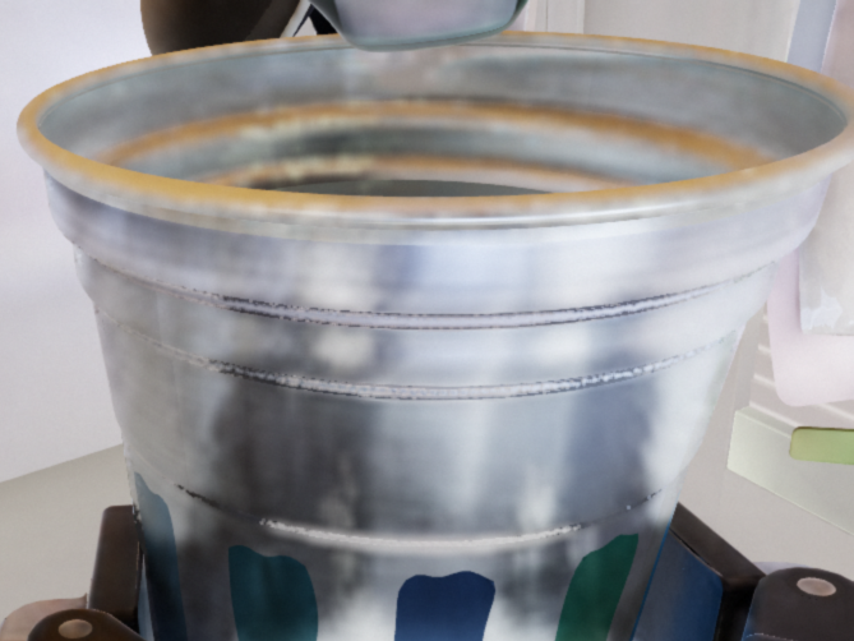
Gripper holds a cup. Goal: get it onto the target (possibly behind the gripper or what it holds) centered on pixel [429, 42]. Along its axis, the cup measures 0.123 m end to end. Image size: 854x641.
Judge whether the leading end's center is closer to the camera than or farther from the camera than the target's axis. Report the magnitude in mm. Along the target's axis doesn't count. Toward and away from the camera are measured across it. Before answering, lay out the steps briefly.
Leading end at (414, 85), target at (429, 42)
Gap along the axis ≈ 5.5 mm
Pushed straight on, it lands at (413, 36)
Its miss has a component of 8.9 px farther from the camera
Scale that way ≈ 1.39 px/mm
Offset = 8.9 / 1.39 = 6.4 mm
Answer: 6.4 mm farther

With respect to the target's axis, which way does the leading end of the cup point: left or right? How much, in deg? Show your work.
Leading end at (414, 85)
50 mm back along its center line: (389, 445)
If it were straight, that would be at (427, 444)
The difference has a component of 38.3 px left
At about 6.93 px/mm, that's 38.3 / 6.93 = 5.5 mm
Its rear end leans asin(5.5 / 50) = 6° that way, so its leading end points right
Answer: 6° right

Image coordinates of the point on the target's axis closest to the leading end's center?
(431, 94)
